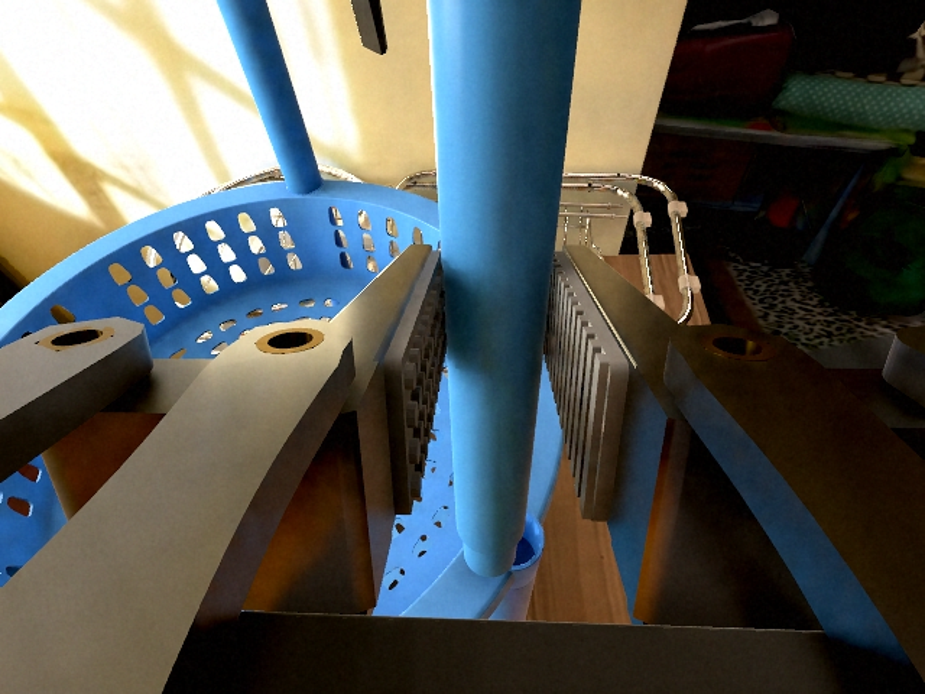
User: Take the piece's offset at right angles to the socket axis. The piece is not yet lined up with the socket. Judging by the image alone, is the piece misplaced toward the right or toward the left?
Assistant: Toward the left

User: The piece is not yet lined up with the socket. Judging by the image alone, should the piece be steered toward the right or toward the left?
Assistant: Toward the right

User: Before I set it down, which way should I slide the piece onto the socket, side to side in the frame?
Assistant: Right

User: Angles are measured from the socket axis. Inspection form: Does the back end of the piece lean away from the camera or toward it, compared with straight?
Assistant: The back end leans 13° away from the camera.

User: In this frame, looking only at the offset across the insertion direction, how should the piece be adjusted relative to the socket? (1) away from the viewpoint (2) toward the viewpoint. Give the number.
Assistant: 1

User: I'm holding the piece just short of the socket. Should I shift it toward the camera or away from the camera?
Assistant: I should shift it away from the camera.
